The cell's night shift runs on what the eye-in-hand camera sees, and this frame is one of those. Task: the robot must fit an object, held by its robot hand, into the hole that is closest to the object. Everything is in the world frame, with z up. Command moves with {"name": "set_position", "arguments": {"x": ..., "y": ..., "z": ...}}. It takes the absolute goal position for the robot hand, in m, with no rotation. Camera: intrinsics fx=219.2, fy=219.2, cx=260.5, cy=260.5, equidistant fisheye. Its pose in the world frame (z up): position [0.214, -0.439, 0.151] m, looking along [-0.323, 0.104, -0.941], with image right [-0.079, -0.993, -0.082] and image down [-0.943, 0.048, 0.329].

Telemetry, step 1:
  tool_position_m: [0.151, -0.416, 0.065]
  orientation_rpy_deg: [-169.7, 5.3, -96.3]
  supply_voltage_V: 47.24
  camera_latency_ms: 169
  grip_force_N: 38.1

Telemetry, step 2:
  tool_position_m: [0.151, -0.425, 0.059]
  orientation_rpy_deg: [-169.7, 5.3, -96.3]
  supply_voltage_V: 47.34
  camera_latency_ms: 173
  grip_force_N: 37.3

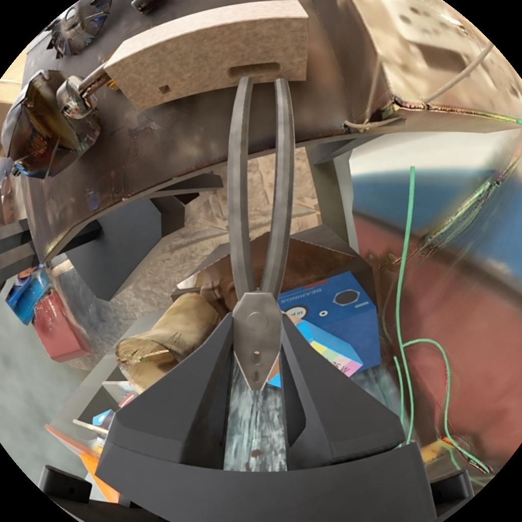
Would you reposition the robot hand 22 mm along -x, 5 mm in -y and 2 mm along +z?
{"name": "set_position", "arguments": {"x": 0.129, "y": -0.430, "z": 0.061}}
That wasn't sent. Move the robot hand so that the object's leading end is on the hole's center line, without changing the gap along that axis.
{"name": "set_position", "arguments": {"x": 0.151, "y": -0.420, "z": 0.059}}
